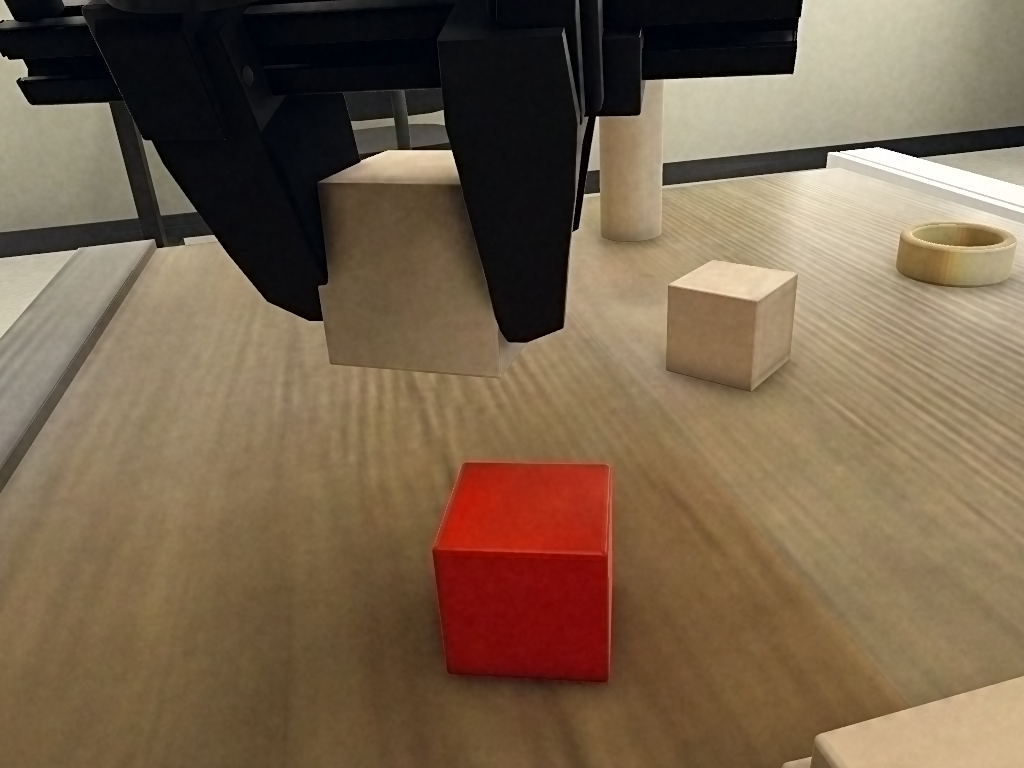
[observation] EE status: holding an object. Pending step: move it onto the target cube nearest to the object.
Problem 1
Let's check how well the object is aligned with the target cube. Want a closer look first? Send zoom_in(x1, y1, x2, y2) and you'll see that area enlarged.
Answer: zoom_in(200, 130, 750, 680)
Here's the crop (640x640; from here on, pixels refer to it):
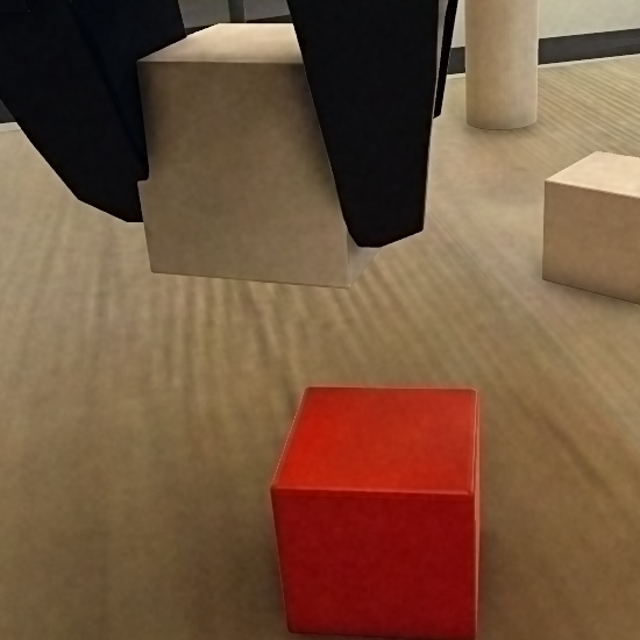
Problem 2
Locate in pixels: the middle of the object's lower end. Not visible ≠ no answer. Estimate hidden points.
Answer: [286, 242]
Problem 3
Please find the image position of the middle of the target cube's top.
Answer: [380, 433]
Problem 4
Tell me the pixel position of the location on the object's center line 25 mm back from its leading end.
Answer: [271, 67]
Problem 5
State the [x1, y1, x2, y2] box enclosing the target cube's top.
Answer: [266, 383, 479, 494]
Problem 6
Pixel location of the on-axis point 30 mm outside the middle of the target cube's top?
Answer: [369, 252]
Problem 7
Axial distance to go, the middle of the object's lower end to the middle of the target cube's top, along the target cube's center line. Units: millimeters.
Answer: 30.0 mm
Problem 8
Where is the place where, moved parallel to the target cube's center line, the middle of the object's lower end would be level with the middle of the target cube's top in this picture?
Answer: [304, 419]
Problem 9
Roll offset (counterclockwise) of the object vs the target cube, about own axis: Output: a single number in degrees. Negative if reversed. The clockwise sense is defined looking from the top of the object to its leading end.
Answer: -10
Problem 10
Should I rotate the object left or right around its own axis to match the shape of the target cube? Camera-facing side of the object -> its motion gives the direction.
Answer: Right
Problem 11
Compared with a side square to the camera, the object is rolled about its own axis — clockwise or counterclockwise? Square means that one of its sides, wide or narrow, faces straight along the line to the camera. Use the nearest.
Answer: Clockwise
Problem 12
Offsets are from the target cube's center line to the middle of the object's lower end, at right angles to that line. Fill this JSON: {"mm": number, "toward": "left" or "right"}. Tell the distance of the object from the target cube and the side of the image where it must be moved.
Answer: {"mm": 11.6, "toward": "right"}
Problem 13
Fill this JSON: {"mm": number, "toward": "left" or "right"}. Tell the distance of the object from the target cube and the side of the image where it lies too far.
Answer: {"mm": 11.6, "toward": "left"}
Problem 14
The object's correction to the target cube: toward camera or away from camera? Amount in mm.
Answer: Toward camera, 5.7 mm.
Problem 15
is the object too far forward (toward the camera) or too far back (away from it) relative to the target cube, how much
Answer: too far back, 5.7 mm
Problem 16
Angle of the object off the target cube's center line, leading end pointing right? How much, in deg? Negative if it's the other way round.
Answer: -1
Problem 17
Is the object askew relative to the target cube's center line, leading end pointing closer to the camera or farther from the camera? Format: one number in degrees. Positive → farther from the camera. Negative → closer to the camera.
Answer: -1
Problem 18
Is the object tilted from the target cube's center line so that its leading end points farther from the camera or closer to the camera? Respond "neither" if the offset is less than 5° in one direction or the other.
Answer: neither
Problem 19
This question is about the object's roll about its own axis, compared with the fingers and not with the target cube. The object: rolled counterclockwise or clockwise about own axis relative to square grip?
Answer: Clockwise
